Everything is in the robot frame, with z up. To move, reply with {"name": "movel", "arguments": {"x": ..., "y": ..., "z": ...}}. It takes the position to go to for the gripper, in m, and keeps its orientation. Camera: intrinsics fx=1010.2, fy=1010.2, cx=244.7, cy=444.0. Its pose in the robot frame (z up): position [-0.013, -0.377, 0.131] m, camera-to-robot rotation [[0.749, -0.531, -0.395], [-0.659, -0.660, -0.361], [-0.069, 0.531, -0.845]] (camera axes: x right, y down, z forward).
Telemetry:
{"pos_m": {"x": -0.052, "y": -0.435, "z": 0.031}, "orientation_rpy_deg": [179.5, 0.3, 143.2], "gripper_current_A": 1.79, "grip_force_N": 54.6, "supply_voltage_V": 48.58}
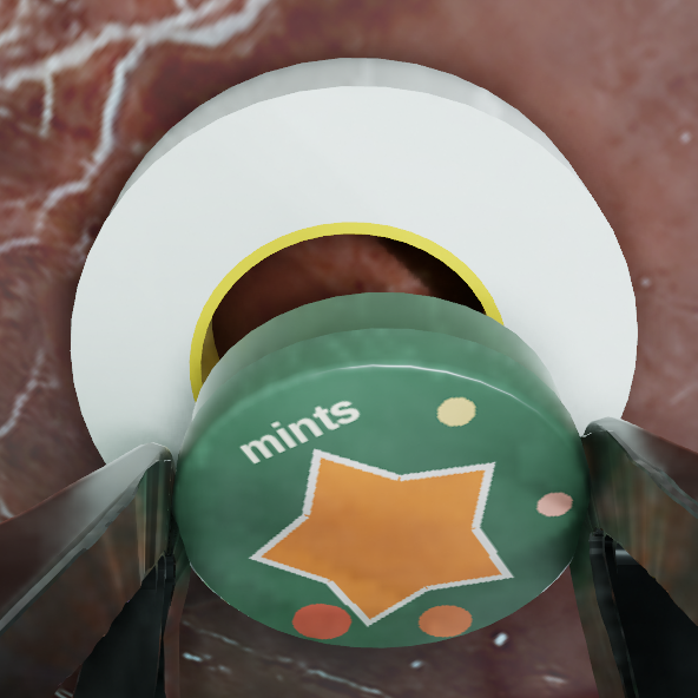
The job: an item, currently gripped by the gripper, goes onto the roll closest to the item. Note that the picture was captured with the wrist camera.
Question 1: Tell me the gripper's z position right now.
0.031 m
